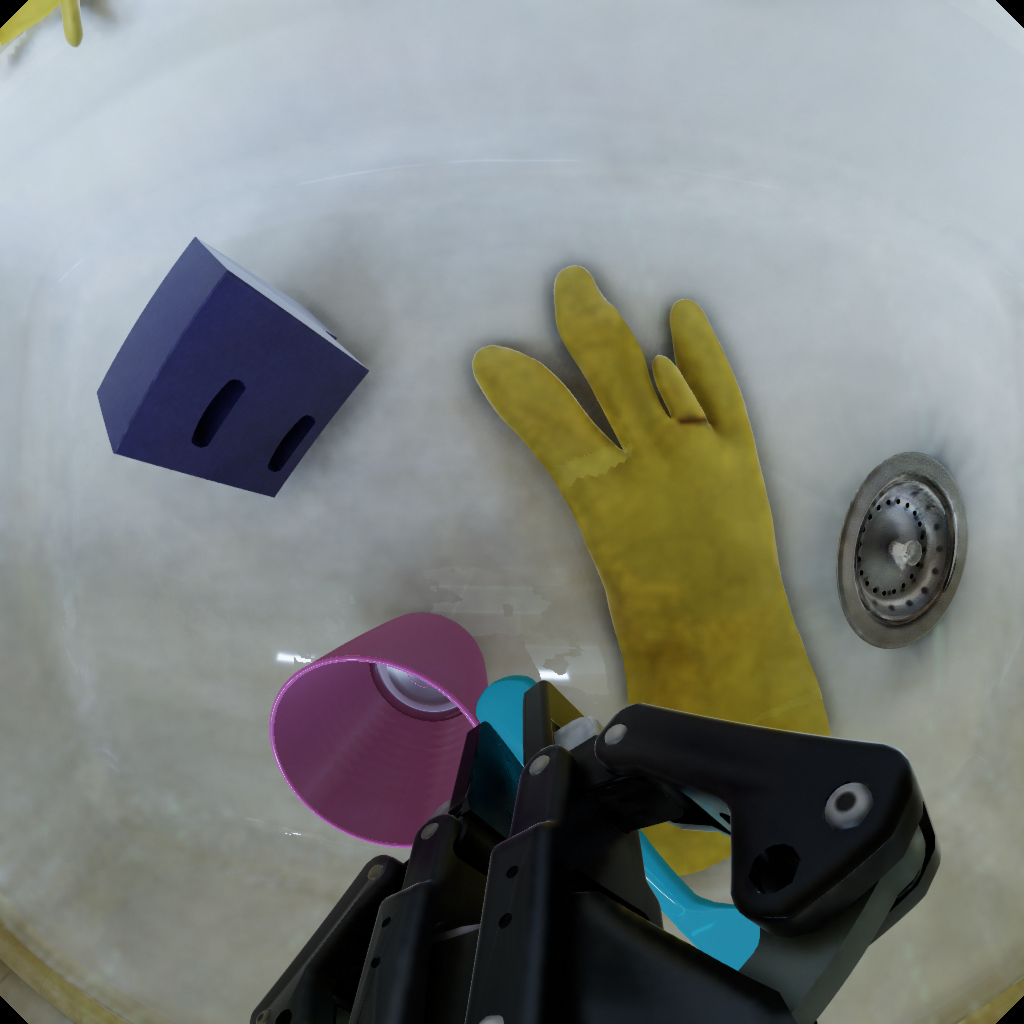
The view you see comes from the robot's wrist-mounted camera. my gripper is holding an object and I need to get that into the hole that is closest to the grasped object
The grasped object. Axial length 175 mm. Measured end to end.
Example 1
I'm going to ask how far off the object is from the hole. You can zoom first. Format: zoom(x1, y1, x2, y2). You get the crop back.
zoom(250, 270, 790, 810)
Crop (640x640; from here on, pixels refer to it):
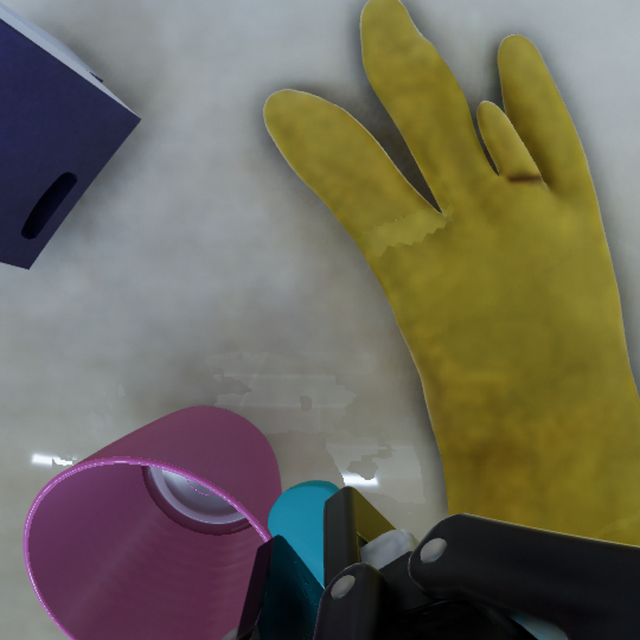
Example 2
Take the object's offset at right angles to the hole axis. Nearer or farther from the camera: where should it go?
nearer
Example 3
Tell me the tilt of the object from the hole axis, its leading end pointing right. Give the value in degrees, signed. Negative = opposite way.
+7
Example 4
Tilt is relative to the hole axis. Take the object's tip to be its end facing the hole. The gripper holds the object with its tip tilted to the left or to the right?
The tip is tilted to the right.
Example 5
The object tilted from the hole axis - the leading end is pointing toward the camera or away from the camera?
toward
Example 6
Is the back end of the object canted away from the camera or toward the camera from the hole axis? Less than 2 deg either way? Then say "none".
away
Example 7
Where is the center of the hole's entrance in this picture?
[47, 205]
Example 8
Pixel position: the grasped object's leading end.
[285, 490]
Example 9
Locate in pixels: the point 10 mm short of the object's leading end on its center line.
[309, 521]
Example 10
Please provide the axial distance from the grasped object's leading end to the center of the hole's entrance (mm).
115 mm
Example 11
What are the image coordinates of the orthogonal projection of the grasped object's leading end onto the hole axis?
[289, 482]
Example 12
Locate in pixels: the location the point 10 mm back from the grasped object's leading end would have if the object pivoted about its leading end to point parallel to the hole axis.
[313, 518]
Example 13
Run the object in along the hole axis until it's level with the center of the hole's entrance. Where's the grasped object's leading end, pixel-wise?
[50, 219]
